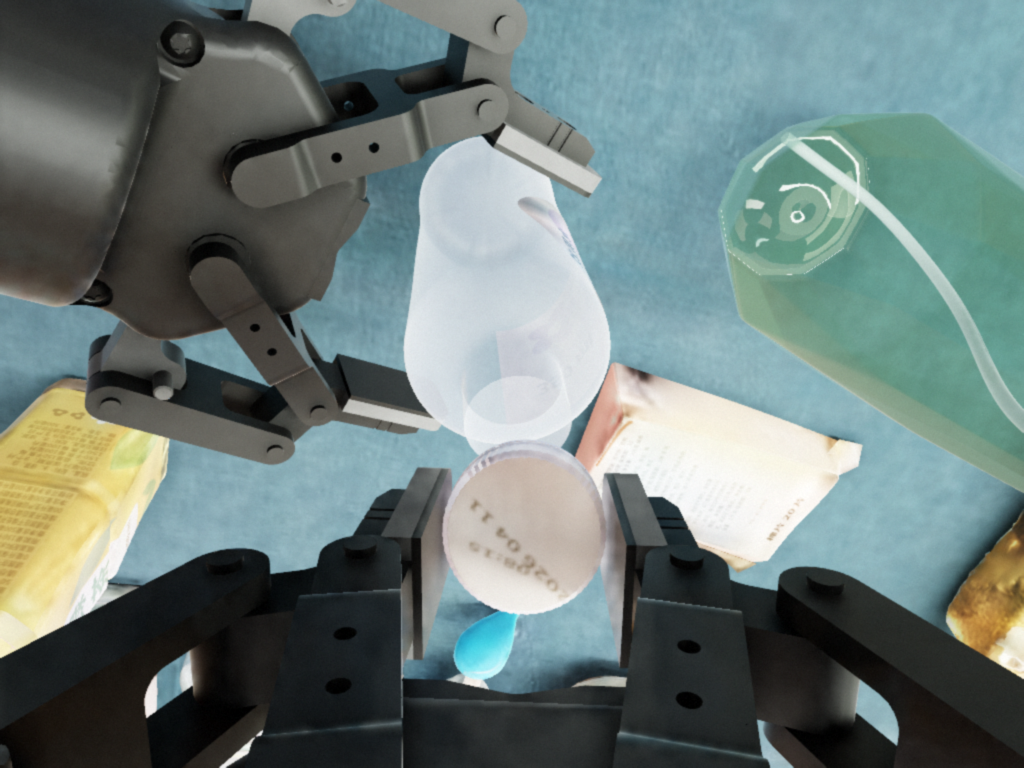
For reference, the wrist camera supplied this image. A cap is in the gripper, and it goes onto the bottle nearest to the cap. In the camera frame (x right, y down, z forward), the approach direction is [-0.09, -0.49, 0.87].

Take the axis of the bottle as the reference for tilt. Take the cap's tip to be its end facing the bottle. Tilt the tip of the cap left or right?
Left
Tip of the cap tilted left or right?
Right
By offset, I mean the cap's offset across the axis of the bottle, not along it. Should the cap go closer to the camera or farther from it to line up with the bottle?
Closer
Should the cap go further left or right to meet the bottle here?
right
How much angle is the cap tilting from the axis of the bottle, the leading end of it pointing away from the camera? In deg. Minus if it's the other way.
31
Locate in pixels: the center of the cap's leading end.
[525, 515]
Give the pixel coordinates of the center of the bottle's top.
[518, 423]
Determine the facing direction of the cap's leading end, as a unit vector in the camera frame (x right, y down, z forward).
[0.03, 0.01, 1.00]
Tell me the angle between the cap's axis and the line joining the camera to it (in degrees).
10 degrees
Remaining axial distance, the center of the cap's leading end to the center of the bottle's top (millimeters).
18.6 mm
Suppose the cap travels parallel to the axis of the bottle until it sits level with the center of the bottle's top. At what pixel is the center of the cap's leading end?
[517, 465]
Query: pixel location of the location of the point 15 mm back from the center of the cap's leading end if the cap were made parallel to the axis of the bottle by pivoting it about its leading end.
[533, 564]
